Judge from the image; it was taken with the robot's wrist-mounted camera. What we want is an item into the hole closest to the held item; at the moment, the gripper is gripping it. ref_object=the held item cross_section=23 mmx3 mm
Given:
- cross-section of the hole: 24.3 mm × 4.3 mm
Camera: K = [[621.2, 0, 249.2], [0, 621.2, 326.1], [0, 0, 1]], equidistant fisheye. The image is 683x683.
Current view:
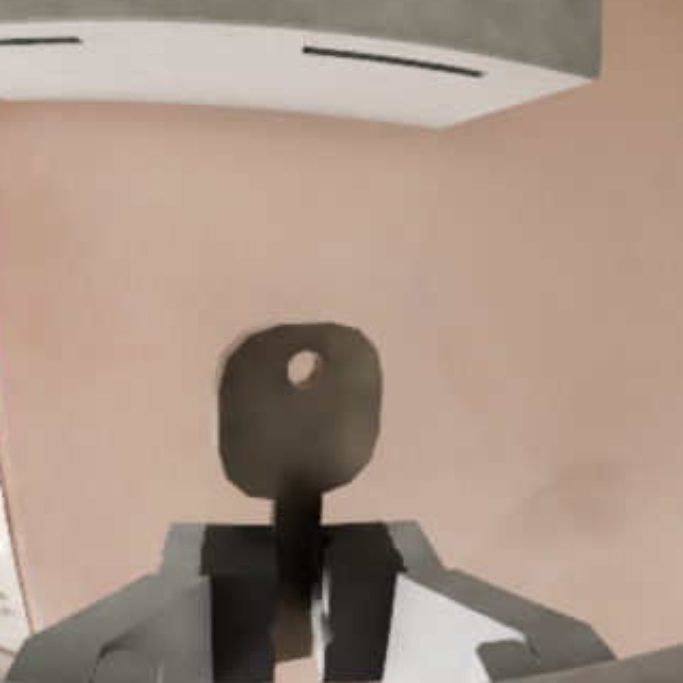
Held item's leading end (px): (302, 321)
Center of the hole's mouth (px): (396, 61)
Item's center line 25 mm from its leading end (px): (296, 499)
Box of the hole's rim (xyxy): [301, 46, 490, 78]
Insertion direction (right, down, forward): [0.09, -0.97, -0.23]
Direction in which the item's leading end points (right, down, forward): [0.01, -0.98, -0.18]

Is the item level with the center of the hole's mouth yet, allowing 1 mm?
No
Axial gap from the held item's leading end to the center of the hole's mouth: 34.8 mm
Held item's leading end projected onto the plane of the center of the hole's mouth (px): (327, 49)
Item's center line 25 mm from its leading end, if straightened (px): (282, 494)

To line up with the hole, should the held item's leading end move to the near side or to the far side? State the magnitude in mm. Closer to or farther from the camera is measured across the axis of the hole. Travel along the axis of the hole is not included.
Far side, 2.7 mm

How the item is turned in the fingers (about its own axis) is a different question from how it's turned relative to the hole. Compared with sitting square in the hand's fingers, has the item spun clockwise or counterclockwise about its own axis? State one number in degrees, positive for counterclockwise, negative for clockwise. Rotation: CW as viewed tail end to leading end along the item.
-16.6

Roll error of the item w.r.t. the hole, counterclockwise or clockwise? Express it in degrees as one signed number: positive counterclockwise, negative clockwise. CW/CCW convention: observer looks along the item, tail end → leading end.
-19.5

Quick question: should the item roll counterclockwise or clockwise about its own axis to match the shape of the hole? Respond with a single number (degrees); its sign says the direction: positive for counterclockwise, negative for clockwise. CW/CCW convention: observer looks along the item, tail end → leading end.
+19.5

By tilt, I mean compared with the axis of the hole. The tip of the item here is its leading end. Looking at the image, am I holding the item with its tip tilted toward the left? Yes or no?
Yes

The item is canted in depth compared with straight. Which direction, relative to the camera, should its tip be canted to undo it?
Toward the camera
